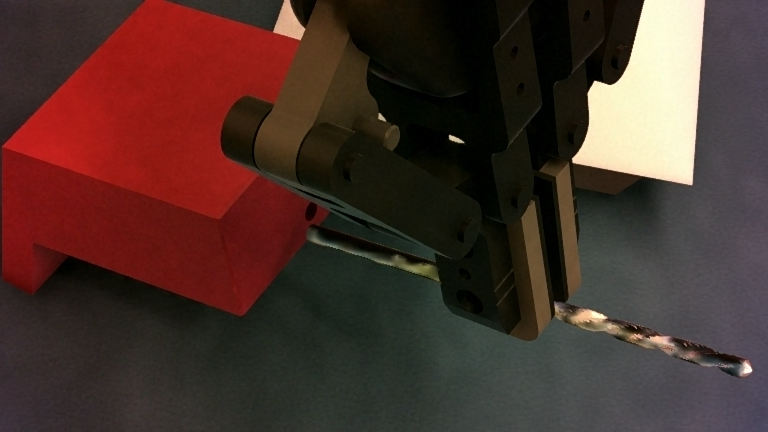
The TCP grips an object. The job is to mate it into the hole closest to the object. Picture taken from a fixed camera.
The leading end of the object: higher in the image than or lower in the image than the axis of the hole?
lower

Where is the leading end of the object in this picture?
(311, 232)

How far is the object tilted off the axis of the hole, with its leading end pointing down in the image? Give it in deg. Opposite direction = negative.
1

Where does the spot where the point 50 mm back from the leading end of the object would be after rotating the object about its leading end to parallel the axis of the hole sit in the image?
(506, 297)

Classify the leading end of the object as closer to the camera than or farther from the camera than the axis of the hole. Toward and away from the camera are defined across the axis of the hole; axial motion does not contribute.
closer

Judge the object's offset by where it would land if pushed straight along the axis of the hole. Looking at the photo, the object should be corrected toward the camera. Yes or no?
No

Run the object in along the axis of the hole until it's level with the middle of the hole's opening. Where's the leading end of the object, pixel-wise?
(297, 227)

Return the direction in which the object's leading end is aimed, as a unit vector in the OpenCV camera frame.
[-0.80, -0.25, 0.54]

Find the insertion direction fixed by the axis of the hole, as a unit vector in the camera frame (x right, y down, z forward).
[-0.84, -0.27, 0.46]

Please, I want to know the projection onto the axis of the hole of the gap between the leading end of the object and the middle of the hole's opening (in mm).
3.8 mm

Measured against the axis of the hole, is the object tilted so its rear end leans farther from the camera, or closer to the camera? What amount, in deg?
closer, 5°

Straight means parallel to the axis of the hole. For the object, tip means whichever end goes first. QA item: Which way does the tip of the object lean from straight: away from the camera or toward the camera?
The tip leans 5° away from the camera.

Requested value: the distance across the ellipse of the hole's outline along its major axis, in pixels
21 px

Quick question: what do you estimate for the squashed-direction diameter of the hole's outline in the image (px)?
10 px

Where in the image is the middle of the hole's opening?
(311, 211)
